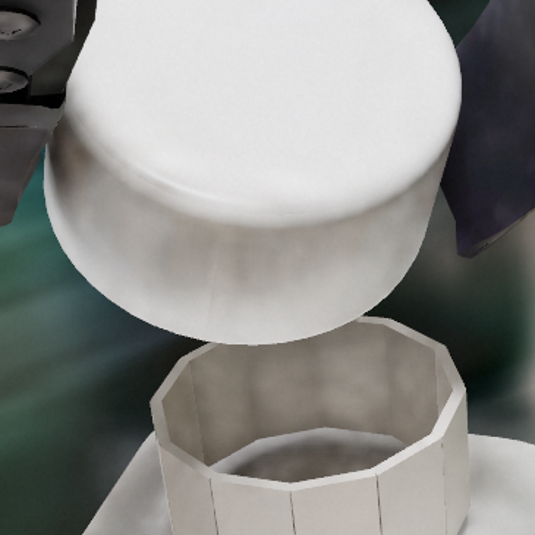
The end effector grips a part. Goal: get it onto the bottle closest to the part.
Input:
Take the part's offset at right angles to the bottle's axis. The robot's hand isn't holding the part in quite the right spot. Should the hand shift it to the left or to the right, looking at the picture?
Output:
It should shift it to the right.
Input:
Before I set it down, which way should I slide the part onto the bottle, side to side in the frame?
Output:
Right
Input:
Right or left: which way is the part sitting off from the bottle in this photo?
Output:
left
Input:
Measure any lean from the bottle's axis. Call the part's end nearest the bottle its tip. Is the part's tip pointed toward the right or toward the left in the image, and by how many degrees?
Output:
Toward the left, 13°
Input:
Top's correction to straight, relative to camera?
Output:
22° away from the camera.
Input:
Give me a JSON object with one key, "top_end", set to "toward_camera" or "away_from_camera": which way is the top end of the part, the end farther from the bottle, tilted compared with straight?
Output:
{"top_end": "toward_camera"}
